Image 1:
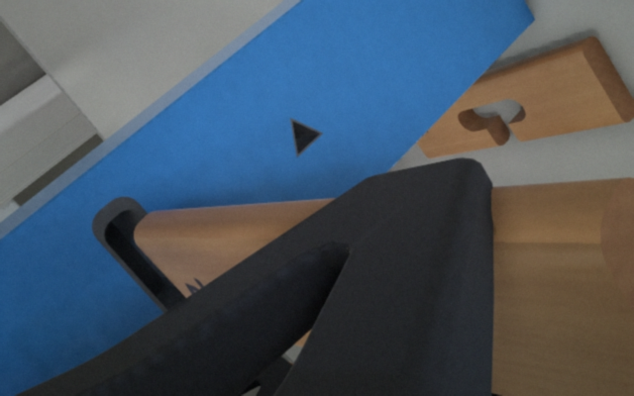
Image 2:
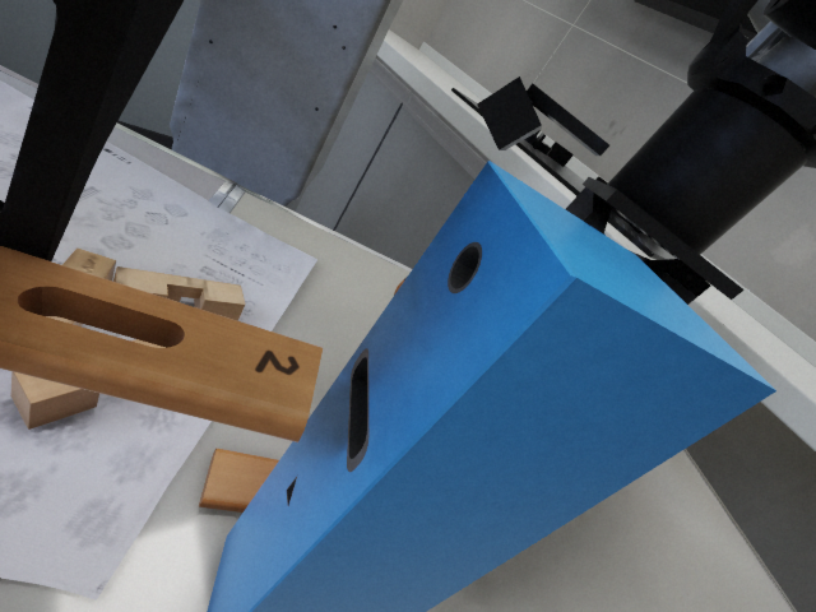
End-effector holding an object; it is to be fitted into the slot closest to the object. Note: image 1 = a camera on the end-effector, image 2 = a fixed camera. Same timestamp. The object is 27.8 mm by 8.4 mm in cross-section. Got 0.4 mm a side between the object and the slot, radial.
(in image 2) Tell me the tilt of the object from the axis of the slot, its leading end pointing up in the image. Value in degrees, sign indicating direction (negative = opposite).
+1
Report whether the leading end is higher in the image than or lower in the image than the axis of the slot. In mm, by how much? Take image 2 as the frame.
0.4 mm lower
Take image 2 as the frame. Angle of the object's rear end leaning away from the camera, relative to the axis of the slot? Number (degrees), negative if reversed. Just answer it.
+7
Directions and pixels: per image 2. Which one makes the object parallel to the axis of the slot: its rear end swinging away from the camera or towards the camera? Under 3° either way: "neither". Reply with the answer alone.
towards
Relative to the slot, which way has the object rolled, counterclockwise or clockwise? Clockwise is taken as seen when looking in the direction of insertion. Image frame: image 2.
counterclockwise
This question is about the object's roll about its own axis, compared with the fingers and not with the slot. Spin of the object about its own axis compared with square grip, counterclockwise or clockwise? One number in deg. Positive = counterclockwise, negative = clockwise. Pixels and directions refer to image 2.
+1
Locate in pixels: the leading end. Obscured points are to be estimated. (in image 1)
[189, 270]
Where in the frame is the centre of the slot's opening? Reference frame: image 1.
[160, 268]
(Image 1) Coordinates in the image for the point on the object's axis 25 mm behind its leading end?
[255, 276]
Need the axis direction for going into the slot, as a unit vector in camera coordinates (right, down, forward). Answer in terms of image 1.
[-0.49, 0.02, 0.87]
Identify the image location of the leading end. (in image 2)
[311, 390]
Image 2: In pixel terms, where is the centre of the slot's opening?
[358, 403]
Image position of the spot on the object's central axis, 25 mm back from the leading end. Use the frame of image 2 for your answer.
[205, 360]
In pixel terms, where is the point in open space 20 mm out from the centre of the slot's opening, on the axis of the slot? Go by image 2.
[281, 379]
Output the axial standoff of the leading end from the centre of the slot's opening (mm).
12.0
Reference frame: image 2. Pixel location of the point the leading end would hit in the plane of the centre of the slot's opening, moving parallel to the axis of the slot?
[355, 404]
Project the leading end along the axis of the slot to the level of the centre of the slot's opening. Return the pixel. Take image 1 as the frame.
[171, 265]
